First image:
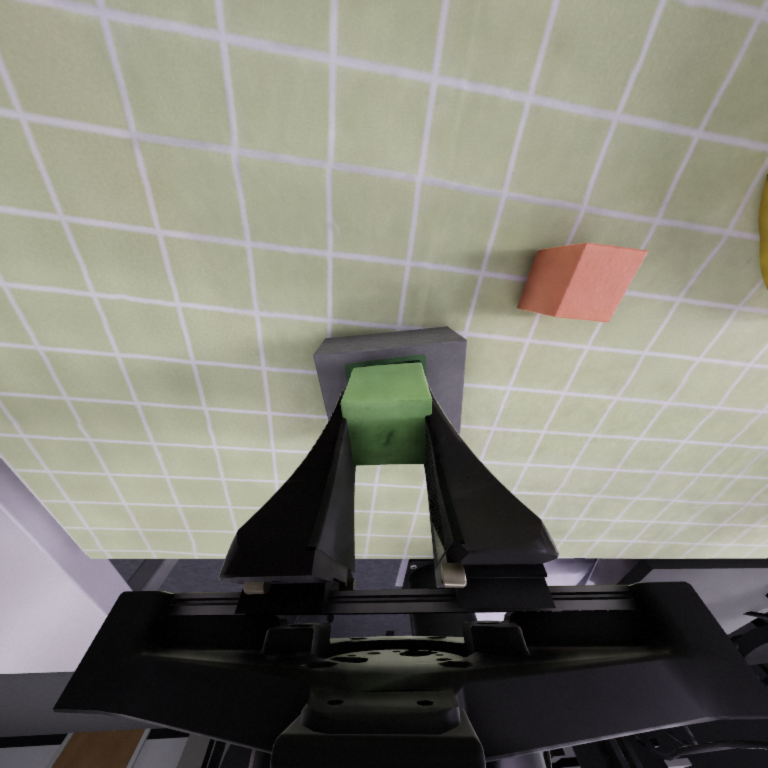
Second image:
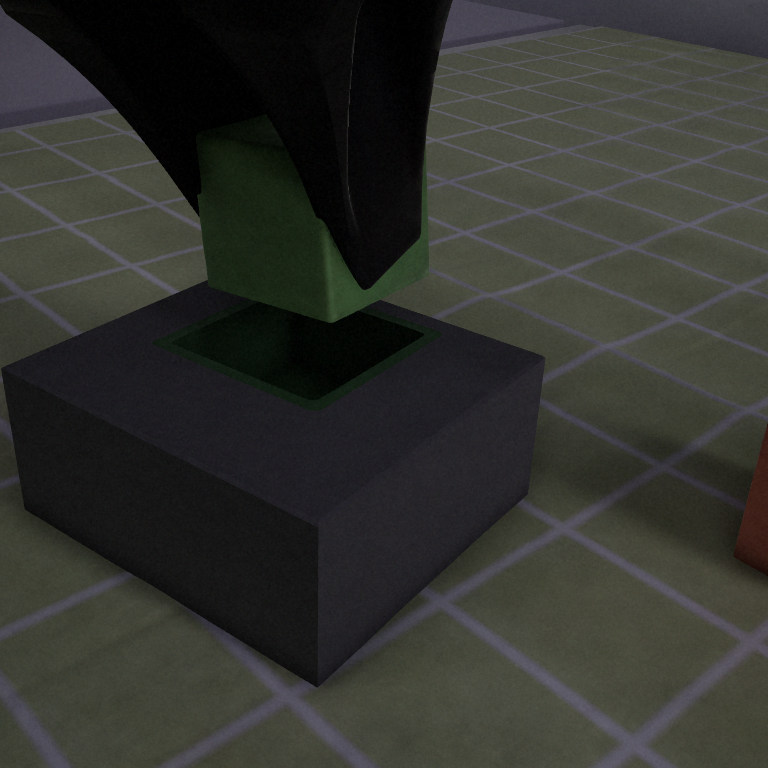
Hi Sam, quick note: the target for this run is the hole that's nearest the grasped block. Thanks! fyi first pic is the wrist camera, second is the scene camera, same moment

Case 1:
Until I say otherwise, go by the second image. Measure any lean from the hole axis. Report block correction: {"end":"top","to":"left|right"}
{"end":"top","to":"right"}
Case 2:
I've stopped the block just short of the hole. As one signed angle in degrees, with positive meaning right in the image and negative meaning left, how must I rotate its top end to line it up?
3°
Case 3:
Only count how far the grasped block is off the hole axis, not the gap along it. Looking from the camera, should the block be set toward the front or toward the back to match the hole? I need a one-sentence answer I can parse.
It should be set toward the front.
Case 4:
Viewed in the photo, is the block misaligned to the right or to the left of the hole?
Right
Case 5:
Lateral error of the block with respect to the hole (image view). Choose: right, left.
Right
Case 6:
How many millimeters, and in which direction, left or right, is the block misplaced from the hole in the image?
4.3 mm, right
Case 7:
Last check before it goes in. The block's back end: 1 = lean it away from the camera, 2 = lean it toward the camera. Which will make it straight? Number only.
2
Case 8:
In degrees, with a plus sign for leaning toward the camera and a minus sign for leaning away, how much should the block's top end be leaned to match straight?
+3°
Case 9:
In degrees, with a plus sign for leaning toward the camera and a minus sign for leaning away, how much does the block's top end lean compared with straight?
-3°
